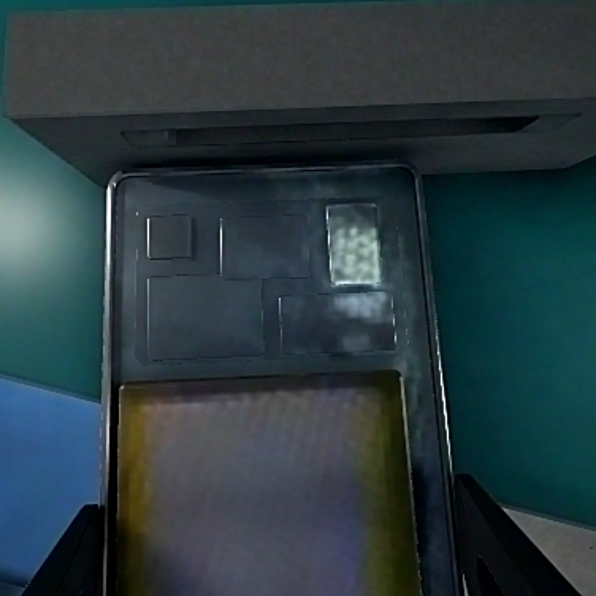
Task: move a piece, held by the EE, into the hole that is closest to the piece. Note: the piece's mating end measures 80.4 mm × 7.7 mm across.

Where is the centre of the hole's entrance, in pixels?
(350, 131)

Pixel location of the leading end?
(265, 166)

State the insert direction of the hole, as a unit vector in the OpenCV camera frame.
[-0.05, -0.98, 0.20]

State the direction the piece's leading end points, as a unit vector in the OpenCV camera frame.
[-0.04, -0.98, 0.21]

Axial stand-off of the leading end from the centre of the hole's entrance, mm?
2.4 mm

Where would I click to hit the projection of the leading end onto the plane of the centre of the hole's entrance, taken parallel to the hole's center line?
(265, 157)

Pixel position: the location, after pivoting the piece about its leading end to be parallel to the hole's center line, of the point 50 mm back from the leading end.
(275, 365)

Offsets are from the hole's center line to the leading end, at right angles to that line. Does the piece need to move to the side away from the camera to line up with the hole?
No

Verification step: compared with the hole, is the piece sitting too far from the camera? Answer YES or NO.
YES

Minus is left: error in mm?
-21.2 mm

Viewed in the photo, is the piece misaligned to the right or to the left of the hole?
Left
